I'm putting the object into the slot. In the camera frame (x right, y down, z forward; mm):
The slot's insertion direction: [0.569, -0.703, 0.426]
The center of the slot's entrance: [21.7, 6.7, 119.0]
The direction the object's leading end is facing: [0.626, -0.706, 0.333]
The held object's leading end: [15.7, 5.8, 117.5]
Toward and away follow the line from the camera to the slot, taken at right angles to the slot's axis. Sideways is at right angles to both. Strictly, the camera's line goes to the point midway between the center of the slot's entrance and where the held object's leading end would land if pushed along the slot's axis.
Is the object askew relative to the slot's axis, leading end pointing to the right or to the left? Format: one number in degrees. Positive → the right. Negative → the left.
3.4
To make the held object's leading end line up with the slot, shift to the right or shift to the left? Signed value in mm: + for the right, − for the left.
5.1
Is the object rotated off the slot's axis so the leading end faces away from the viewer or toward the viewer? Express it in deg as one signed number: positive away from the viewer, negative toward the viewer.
-5.3
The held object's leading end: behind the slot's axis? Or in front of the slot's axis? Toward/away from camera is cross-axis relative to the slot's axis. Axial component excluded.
In front
